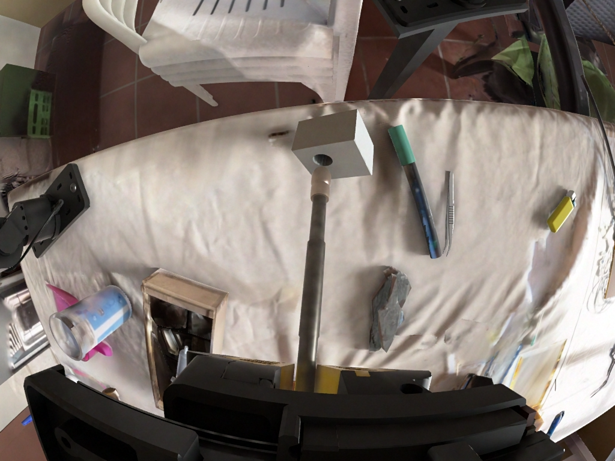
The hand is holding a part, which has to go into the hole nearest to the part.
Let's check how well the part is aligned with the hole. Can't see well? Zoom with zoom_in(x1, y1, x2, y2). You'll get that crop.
zoom_in(270, 140, 380, 250)
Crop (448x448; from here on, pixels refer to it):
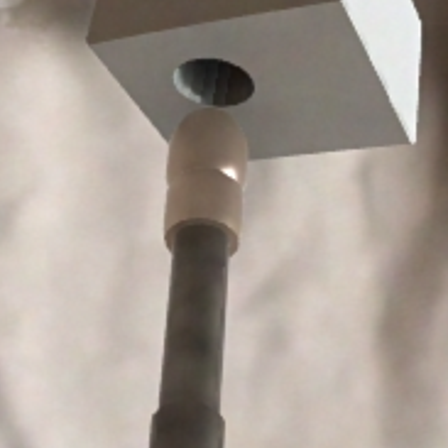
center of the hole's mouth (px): (213, 83)
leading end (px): (210, 124)
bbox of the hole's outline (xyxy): [173, 58, 254, 106]
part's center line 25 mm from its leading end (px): (201, 238)
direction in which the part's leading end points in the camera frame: [0.08, -0.84, 0.53]
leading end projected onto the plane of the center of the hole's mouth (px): (215, 93)
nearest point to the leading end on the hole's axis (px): (208, 114)
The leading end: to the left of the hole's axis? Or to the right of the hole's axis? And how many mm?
right, 0.5 mm
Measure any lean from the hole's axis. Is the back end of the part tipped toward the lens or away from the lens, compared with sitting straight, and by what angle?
Toward the lens, 11°
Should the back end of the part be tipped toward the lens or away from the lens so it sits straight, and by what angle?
Away from the lens, 11°
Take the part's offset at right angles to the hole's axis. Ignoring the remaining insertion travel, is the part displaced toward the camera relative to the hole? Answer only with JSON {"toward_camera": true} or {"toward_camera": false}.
{"toward_camera": false}
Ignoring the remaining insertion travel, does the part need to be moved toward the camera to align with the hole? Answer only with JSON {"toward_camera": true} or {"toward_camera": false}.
{"toward_camera": true}
